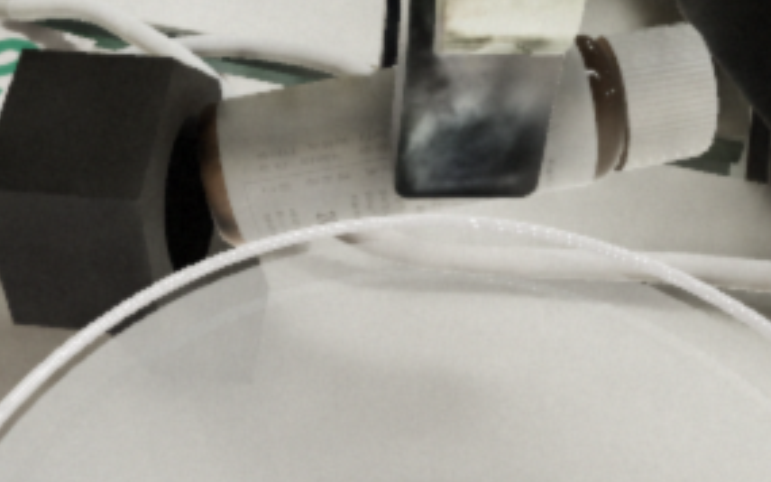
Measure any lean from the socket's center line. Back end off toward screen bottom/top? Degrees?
Toward screen top, 14°

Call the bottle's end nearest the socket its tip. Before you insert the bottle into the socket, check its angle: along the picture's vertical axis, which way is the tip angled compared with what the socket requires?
Down

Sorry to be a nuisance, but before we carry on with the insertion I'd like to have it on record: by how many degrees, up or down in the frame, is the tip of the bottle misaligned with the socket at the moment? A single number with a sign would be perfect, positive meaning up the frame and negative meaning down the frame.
-14°

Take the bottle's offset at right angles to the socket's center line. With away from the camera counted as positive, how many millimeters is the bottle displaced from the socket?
-2.2 mm

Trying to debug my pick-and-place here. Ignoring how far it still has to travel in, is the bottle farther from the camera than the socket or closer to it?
Closer

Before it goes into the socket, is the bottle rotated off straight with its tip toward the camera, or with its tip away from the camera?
It's rotated with its tip toward the camera.

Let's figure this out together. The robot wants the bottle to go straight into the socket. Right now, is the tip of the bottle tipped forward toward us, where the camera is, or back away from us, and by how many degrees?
Forward toward us, 4 degrees.

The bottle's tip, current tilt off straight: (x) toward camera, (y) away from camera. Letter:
x

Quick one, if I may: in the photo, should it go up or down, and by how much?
Down, 3.8 mm

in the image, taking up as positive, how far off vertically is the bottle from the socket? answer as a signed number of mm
+3.8 mm

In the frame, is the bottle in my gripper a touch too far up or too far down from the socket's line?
up
